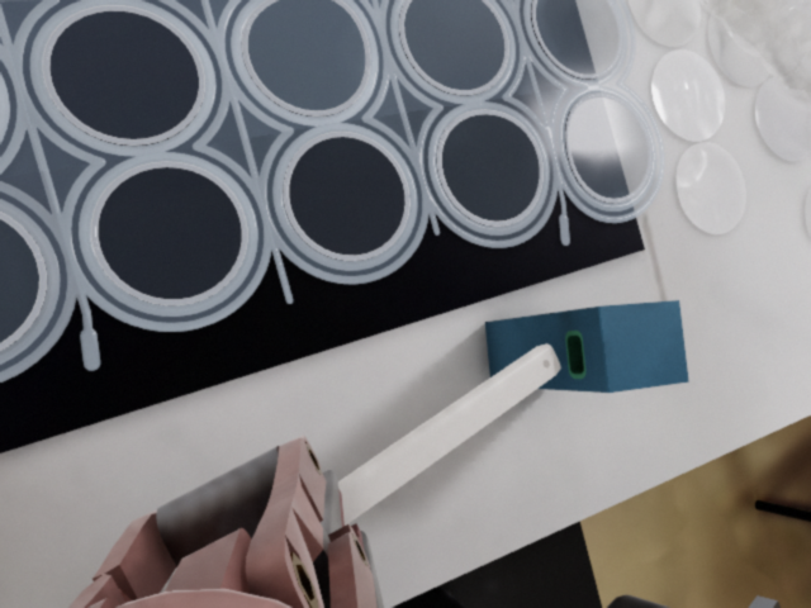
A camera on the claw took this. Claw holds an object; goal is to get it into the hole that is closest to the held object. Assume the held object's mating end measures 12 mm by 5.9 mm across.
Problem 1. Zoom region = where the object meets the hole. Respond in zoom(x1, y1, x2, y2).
zoom(430, 300, 620, 490)
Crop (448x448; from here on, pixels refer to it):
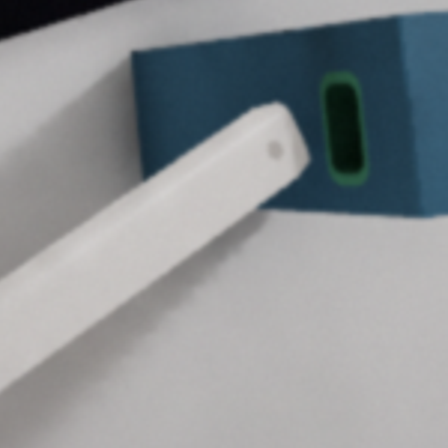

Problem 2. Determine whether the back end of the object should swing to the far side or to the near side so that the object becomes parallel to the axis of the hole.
far side

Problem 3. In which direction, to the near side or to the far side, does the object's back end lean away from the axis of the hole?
near side

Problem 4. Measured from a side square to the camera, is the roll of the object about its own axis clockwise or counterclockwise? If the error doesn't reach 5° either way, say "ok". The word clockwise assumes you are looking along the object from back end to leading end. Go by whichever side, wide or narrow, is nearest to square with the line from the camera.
clockwise

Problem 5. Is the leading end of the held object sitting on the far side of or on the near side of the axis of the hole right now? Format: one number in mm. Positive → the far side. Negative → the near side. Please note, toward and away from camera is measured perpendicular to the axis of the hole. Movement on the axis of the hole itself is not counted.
0

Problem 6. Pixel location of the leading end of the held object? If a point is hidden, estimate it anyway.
(291, 131)

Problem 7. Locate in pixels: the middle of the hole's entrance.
(343, 128)

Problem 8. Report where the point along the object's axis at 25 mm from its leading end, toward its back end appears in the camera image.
(182, 208)

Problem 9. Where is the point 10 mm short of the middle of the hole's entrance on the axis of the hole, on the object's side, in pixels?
(290, 134)

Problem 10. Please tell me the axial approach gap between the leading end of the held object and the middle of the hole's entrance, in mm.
10

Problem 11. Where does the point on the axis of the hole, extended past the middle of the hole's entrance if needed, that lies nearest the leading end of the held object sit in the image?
(293, 134)

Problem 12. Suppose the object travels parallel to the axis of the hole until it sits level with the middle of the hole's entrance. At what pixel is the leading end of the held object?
(342, 125)

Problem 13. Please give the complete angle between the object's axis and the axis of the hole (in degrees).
24
